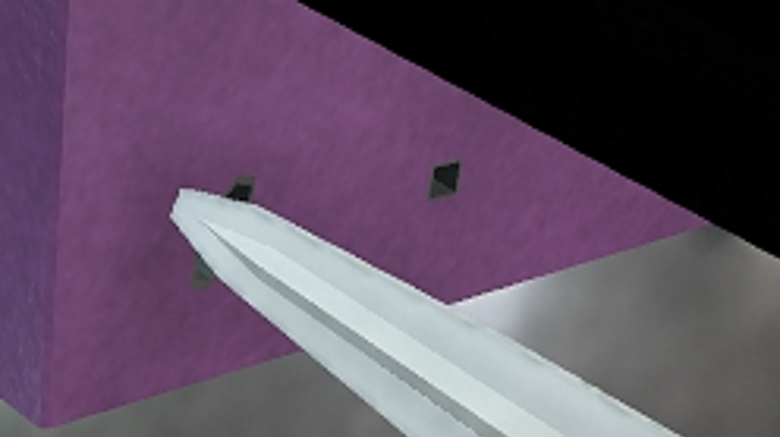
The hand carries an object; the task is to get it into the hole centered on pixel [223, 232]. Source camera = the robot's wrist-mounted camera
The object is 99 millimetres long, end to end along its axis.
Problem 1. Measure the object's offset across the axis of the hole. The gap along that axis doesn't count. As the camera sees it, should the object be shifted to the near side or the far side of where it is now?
the far side
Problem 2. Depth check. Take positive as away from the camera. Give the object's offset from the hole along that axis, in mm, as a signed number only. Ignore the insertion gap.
-11
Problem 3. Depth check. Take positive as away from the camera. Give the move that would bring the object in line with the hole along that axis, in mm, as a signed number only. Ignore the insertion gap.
+11
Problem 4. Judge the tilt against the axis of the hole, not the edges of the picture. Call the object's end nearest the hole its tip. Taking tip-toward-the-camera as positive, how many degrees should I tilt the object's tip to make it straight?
-4 degrees
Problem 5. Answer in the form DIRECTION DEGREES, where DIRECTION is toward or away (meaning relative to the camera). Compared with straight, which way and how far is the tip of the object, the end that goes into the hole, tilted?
toward 4
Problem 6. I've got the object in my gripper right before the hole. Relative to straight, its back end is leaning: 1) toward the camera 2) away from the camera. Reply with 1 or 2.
2
